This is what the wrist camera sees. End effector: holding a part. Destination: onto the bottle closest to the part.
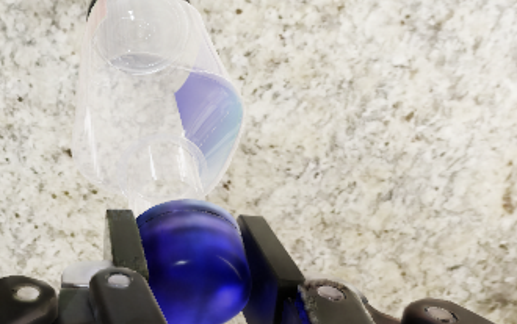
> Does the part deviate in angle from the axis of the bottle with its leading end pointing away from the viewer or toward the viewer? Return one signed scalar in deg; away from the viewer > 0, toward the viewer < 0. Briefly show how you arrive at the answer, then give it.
If it were straight, the part would be seen about 38° from end-on
It's seen about 47° from end-on
Its back end leans 47 - 38 = 9° away from the viewer, so its leading end points toward the viewer
Answer: -9
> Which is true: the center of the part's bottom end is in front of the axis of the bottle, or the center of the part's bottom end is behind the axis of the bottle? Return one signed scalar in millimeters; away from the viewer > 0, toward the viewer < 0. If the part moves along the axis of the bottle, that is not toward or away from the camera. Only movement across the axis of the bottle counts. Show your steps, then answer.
Leading end at (182, 239), bottle at (167, 206)
Gap along the axis ≈ 34.1 mm
Pushed straight on, it lands at (169, 173)
Its miss has a component of 32.0 px toward the viewer
Scale that way ≈ 2.59 px/mm
Offset = 32.0 / 2.59 = 12.4 mm
Answer: -12.4
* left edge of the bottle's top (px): (128, 211)
